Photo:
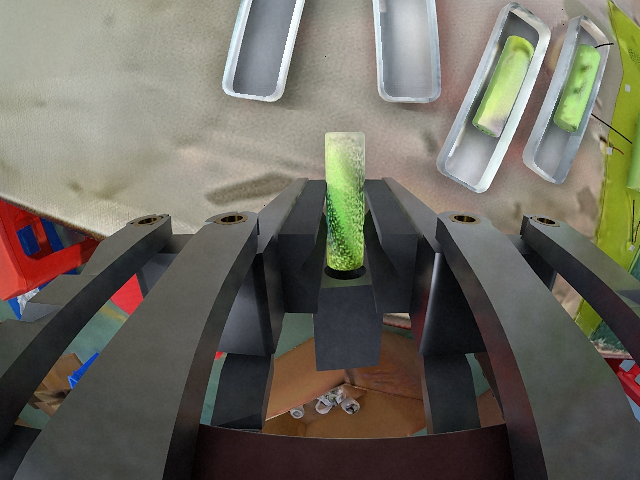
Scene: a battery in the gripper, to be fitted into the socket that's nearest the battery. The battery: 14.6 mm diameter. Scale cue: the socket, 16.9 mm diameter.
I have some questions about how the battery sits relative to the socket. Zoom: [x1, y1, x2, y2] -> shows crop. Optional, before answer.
[230, 120, 440, 330]
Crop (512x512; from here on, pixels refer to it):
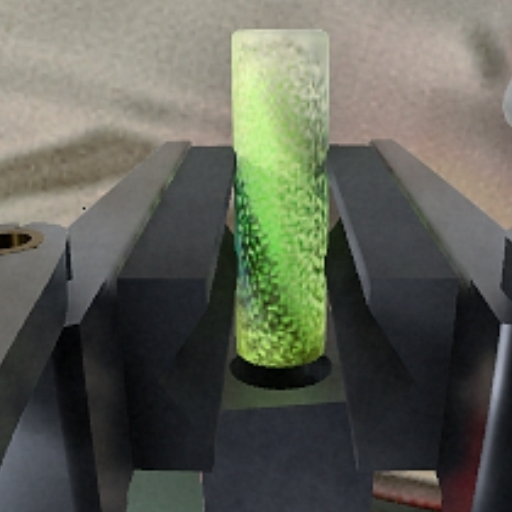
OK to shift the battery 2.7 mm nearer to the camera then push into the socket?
Not yet. Tilt the battery's rear end 2.6° nearer to the camera, pivoting on its leading end. Then make that move, and push it straight in.
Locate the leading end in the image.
(280, 351)
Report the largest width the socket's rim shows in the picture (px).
103 px
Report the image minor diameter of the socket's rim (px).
45 px
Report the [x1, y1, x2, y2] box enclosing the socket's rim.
[229, 344, 332, 390]
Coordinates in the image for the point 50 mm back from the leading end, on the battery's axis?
(280, 44)
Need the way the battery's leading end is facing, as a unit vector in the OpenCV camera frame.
[0.02, 0.95, 0.31]
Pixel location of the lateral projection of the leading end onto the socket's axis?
(281, 358)
